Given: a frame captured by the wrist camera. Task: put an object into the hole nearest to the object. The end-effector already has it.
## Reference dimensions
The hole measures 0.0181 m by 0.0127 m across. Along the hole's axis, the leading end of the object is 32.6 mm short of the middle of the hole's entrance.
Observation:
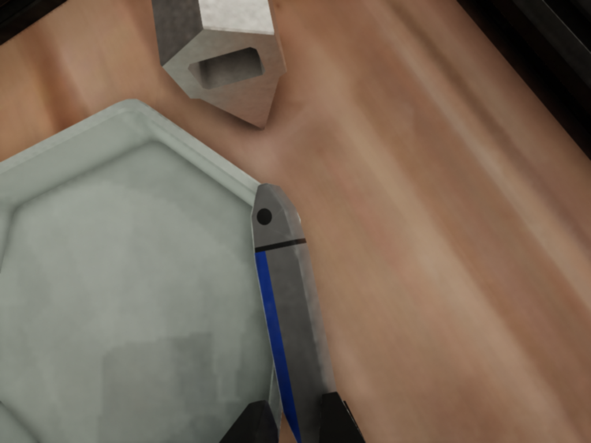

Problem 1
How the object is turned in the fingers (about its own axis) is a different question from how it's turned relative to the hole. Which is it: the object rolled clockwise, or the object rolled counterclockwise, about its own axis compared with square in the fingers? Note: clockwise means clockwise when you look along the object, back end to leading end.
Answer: Counterclockwise
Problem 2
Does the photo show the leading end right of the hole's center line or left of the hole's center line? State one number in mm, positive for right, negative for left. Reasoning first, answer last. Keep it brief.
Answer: Leading end at (267,184), hole at (228,69)
Gap along the axis ≈ 32.6 mm
Pushed straight in, it lands at (246,67)
Its miss has a component of 18.1 px right
Scale that way ≈ 3.82 px/mm
Offset = 18.1 / 3.82 = 4.7 mm
Answer: 4.7
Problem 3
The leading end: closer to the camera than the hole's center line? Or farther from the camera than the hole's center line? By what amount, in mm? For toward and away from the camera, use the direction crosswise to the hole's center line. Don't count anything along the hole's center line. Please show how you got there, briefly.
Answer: Leading end at (267,184), hole at (228,69)
Gap along the axis ≈ 32.6 mm
Pushed straight in, it lands at (246,67)
Its miss has a component of 0.3 px farther from the camera
Scale that way ≈ 2.28 px/mm
Offset = 0.3 / 2.28 = 0.1 mm
Answer: 0.1 mm farther
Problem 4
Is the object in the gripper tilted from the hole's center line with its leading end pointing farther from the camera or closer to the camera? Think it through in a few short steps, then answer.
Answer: If it were straight, the object would be seen about 73° from end-on
It's seen about 80° from end-on
Its back end leans 80 - 73 = 7° farther from the camera, so its leading end points closer to the camera
Answer: Closer
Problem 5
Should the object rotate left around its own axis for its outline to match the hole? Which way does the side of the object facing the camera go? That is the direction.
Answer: No
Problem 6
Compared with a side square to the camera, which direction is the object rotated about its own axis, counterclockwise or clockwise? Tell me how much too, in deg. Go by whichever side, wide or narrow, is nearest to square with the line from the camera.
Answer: 24° counterclockwise
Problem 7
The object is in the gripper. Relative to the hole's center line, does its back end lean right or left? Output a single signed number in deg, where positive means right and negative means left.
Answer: 1
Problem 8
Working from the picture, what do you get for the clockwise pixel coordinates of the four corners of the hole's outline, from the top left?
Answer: (185,65), (254,45), (266,73), (204,90)
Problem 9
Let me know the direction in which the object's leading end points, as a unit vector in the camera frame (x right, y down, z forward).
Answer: [-0.19, -0.98, 0.07]
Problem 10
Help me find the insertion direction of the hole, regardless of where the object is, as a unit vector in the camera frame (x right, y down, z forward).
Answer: [-0.19, -0.96, 0.19]
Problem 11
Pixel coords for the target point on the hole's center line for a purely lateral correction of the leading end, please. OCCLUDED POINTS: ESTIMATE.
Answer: (249,187)
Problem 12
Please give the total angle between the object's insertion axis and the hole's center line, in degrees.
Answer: 7
